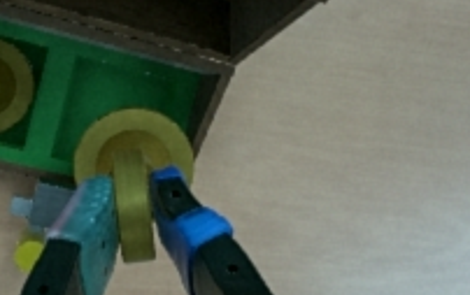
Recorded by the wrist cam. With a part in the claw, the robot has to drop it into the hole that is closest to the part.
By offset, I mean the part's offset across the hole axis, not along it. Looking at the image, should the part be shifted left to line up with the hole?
Yes
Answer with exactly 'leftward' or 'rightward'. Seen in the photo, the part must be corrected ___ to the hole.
leftward
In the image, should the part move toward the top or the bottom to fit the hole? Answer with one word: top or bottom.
top
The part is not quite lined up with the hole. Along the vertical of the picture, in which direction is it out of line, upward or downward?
Downward
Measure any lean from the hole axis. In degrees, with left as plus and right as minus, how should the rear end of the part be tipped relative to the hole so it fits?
-7.0°
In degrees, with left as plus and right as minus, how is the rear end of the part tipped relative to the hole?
+7.0°
